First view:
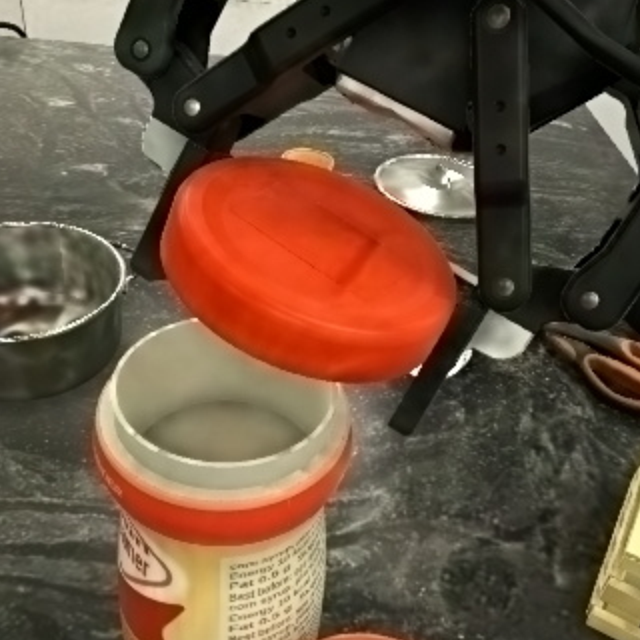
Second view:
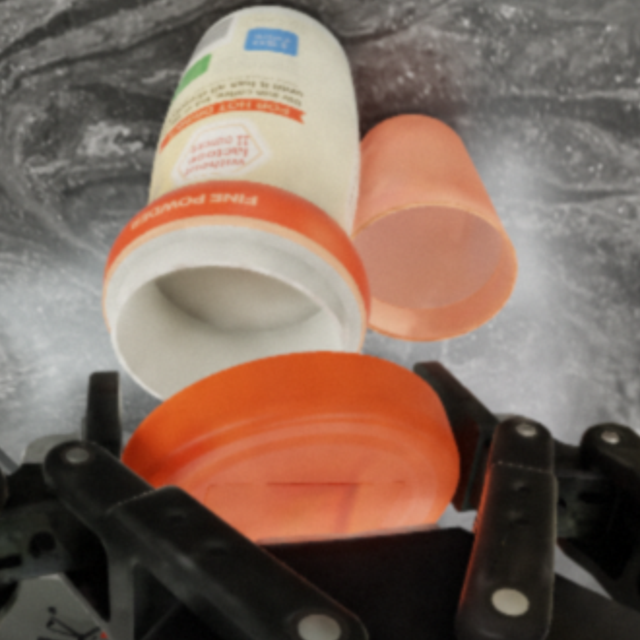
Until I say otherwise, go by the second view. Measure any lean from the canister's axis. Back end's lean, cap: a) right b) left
a
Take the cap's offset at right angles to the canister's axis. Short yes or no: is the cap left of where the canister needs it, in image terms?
No
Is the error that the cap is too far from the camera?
No
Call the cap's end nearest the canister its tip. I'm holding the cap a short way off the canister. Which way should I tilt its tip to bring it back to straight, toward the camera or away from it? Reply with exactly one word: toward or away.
toward
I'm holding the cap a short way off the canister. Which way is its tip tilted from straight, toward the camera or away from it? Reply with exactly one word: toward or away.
away
